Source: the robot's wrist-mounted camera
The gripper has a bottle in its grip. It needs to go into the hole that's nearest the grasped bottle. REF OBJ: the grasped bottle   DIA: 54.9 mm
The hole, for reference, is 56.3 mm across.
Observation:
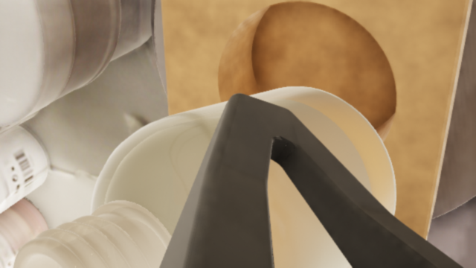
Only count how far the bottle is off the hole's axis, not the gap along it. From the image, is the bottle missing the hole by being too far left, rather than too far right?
No
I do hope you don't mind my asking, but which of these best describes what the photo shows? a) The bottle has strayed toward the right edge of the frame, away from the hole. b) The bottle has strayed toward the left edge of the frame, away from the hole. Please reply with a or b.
a
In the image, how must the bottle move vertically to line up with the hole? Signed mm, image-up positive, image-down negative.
+18.7 mm
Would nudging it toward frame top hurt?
No
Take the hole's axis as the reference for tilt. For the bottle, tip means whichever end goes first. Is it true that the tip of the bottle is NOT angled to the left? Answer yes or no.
yes
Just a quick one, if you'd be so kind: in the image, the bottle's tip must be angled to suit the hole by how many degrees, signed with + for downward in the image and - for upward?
-10°
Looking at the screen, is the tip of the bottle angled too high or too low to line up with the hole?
Too low
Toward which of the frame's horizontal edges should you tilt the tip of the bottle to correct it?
Toward the top edge
